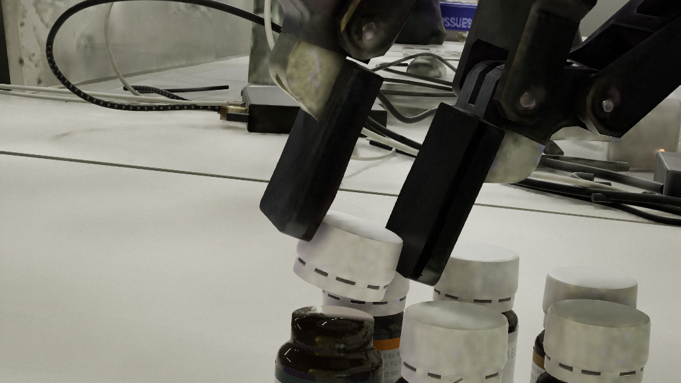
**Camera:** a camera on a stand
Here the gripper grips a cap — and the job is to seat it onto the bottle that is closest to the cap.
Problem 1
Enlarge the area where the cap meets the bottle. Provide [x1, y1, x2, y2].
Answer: [220, 160, 420, 360]
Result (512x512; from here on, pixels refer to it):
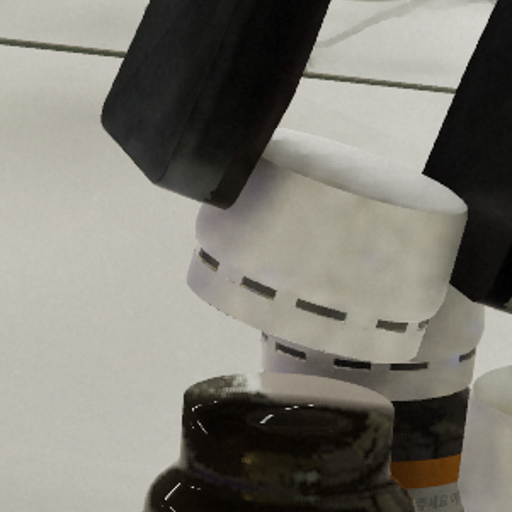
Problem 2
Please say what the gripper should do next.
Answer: Swing the cap's back end 14 degrees left, pivoting on its leading end. Move the cap 1 mm left and 2 mm farther from the camera. Then slide it straight on.
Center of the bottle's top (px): (289, 402)
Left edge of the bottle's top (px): (182, 394)
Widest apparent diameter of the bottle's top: 212 px
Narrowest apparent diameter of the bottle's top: 60 px
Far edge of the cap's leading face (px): (302, 288)
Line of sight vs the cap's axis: 77 degrees
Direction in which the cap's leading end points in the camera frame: [-0.31, 0.94, 0.15]
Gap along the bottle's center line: 8 mm
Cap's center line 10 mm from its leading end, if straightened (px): (308, 200)
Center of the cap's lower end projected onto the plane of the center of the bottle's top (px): (294, 410)
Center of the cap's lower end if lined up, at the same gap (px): (295, 309)
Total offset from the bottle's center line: 2 mm
